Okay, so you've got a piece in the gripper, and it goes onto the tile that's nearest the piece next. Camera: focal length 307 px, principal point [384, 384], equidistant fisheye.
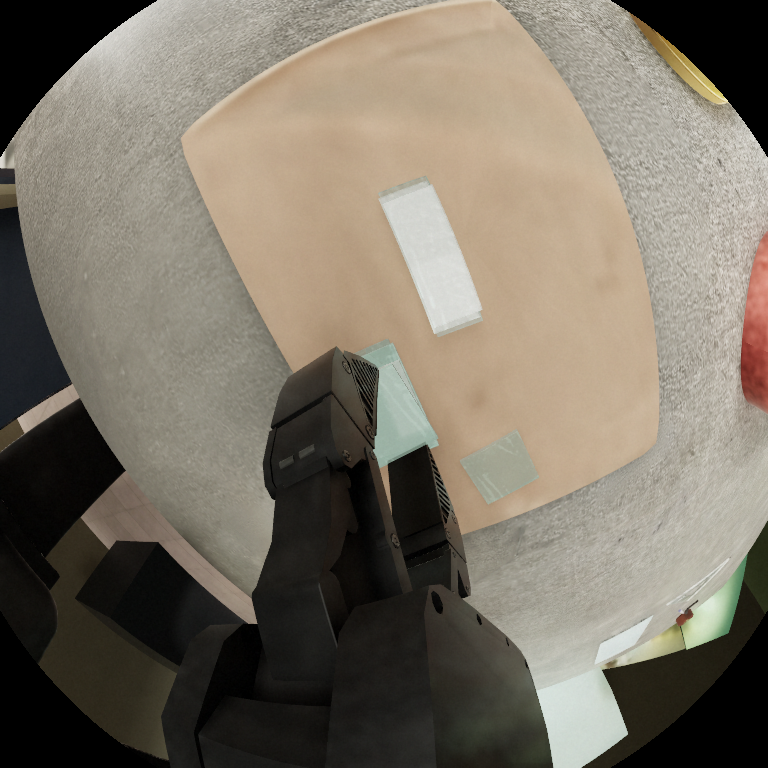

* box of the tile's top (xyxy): [327, 360, 434, 462]
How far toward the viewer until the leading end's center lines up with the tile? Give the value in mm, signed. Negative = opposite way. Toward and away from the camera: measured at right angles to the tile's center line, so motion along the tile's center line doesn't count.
0
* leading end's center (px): [382, 420]
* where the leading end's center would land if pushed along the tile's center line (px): [383, 416]
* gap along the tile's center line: 4 mm
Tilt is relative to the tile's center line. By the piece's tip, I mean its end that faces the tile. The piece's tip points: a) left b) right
a
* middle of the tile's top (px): [382, 416]
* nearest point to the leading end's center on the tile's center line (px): [382, 419]
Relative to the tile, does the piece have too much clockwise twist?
No.
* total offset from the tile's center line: 1 mm
